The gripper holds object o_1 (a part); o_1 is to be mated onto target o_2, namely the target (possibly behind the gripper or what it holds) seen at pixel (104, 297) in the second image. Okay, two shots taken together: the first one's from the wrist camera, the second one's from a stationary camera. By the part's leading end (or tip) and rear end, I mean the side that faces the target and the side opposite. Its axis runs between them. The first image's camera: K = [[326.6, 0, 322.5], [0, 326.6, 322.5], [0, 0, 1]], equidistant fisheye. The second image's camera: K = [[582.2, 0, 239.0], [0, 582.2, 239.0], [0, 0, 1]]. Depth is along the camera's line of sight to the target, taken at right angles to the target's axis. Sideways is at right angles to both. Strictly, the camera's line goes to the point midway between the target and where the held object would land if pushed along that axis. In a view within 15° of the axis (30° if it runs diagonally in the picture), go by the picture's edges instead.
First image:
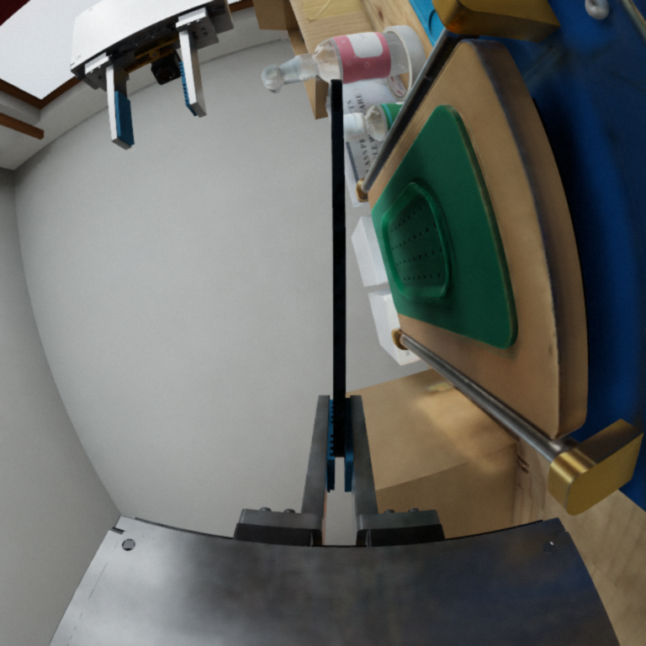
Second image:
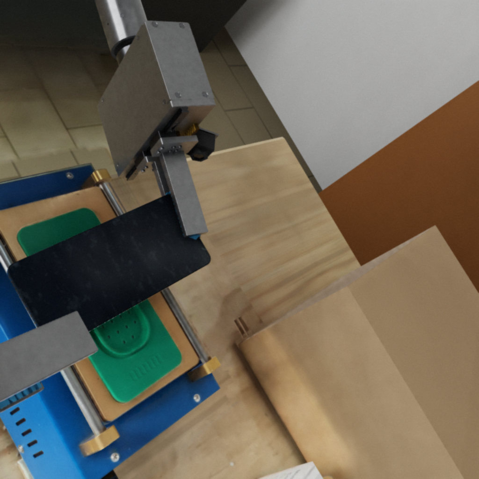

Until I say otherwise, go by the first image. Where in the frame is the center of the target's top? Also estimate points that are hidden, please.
[406, 249]

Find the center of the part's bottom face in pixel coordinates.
[344, 266]

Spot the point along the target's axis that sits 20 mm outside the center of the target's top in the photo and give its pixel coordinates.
[370, 257]

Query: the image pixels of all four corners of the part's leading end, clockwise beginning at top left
[341, 72], [344, 463], [342, 402], [341, 141]

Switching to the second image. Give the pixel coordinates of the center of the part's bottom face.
[117, 265]

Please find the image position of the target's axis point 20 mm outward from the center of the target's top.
[115, 289]

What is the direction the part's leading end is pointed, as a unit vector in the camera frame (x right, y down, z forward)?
[-0.48, 0.32, 0.82]

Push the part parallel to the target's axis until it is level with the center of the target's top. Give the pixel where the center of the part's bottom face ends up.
[97, 282]

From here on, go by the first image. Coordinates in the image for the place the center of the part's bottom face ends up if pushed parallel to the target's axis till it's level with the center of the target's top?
[414, 249]

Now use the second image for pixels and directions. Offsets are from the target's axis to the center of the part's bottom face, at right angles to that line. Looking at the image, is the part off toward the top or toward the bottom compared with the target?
It's off toward the top of the image.

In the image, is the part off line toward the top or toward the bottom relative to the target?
Toward the top

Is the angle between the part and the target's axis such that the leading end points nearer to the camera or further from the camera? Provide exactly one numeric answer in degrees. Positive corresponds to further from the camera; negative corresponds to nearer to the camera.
15

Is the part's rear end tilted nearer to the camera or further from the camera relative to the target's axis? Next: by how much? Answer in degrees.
Nearer, 15 deg
